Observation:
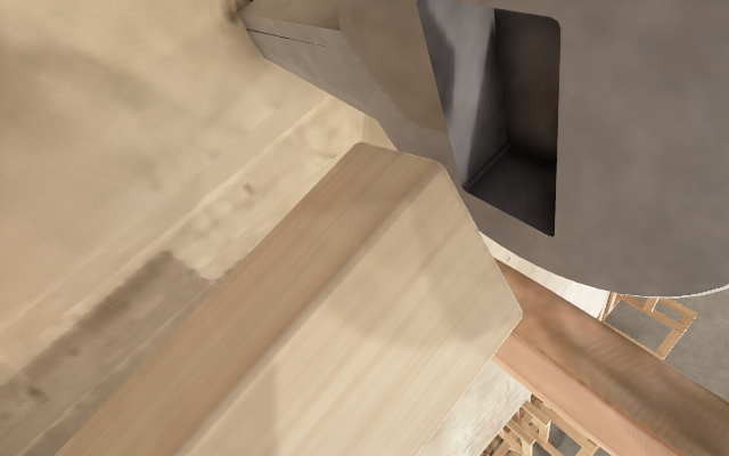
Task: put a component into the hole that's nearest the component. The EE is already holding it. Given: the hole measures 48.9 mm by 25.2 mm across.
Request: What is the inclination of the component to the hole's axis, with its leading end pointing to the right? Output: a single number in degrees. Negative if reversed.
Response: -4
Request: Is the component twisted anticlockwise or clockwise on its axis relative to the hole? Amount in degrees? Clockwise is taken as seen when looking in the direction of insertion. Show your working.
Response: Across its leading end, its midline runs from [410, 215] to [493, 251]
Matched to the hole, that would run from [406, 208] to [496, 259]
So it's rolled about 13° anticlockwise
Final answer: 13 degrees anticlockwise
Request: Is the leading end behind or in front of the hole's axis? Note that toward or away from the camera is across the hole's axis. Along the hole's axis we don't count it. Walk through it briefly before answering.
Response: Leading end at [447, 231], hole at [494, 134]
Gap along the axis ≈ 15.7 mm
Pushed straight in, it lands at [497, 180]
Its miss has a component of 32.3 px away from the viewer
Scale that way ≈ 2.67 px/mm
Offset = 32.3 / 2.67 = 12.1 mm
Final answer: Behind
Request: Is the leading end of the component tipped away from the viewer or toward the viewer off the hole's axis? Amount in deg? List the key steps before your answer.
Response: If it were straight, the component would be seen about 71° from end-on
It's seen about 72° from end-on
Its tail end leans 72 - 71 = 1° away from the viewer, so its leading end points toward the viewer
Final answer: 1 degree toward
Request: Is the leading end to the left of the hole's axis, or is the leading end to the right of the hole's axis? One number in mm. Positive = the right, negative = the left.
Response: 6.9
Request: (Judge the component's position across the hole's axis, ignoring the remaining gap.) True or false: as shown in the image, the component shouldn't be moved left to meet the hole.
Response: False
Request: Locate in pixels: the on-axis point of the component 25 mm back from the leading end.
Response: [367, 326]
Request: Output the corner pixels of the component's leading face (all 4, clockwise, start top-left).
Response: [357, 137], [444, 159], [527, 314], [449, 272]
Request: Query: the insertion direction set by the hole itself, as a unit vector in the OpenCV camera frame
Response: [0.71, -0.68, 0.19]
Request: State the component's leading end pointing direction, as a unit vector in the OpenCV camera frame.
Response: [0.66, -0.73, 0.19]
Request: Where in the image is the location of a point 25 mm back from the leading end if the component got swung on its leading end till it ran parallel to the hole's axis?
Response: [361, 320]
